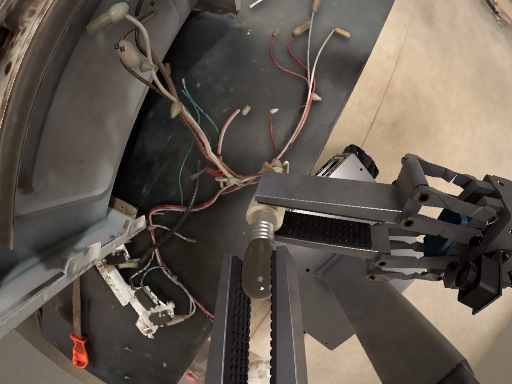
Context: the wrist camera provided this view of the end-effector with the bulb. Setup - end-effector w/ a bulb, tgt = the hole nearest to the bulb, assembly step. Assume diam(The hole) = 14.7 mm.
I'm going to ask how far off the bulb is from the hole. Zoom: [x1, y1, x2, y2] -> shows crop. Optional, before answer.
[190, 200, 310, 320]
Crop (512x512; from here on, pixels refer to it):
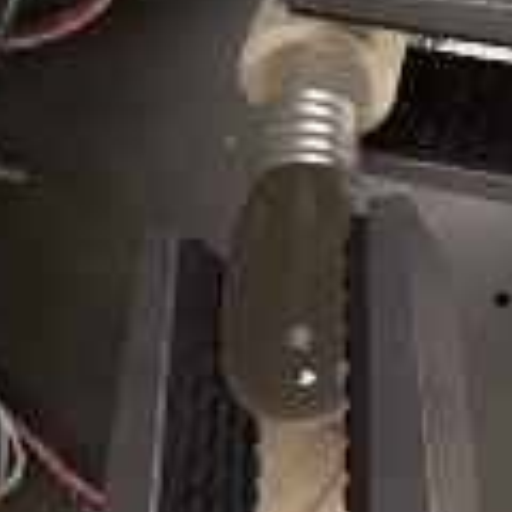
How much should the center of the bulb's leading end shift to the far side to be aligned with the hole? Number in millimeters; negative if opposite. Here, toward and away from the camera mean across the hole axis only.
+1.8
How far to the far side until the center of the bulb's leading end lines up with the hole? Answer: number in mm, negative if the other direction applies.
+1.8
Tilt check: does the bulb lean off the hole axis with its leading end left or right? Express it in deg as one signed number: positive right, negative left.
-12
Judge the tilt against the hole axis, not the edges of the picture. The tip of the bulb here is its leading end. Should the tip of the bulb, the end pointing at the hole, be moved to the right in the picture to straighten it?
Yes
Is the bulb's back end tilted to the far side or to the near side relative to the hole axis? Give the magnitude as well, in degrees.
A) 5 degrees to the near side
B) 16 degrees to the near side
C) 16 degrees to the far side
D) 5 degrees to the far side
D
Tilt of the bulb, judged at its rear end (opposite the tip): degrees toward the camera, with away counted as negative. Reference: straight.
-5°
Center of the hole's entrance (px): x=314, y=86
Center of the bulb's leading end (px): x=307, y=88
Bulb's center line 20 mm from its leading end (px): x=302, y=219
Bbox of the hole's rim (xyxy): [259, 43, 370, 126]
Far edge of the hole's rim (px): x=302, y=122
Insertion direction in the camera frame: [0.24, -0.60, 0.76]
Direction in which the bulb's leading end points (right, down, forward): [0.05, -0.71, 0.70]
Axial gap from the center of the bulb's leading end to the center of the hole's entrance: 2.4 mm
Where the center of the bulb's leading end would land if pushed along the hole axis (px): x=311, y=75
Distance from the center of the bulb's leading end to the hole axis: 1.9 mm
